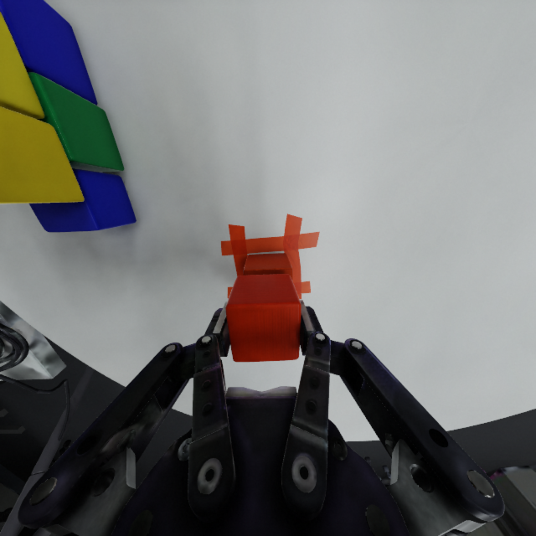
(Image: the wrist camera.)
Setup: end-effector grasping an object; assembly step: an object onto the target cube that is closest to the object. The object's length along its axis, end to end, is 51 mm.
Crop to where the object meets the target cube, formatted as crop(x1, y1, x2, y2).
crop(210, 250, 320, 360)
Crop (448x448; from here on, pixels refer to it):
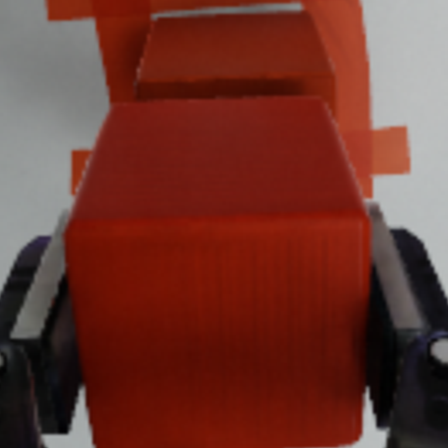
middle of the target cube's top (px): (239, 167)
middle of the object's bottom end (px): (222, 193)
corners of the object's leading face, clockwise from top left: (107, 99), (328, 92), (324, 278), (126, 284)
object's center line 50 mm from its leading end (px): (219, 347)
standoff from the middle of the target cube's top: 10 mm
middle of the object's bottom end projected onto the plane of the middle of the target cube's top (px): (222, 171)

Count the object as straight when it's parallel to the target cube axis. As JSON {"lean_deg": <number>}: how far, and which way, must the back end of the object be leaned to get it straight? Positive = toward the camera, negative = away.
{"lean_deg": -3}

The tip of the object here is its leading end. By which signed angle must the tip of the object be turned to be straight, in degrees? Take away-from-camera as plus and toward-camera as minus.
-3°

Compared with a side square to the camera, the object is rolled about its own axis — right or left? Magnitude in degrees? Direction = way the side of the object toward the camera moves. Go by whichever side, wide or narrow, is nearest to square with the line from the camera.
left, 3°

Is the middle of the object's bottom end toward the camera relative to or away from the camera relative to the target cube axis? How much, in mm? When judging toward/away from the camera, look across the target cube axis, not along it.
away, 1 mm

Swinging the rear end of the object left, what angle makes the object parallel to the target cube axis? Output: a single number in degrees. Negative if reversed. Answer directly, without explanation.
0

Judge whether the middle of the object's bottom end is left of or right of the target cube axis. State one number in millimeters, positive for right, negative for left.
-4

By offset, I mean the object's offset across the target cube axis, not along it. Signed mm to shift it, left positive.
-4 mm

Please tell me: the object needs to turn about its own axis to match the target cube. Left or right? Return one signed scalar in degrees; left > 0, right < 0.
+1
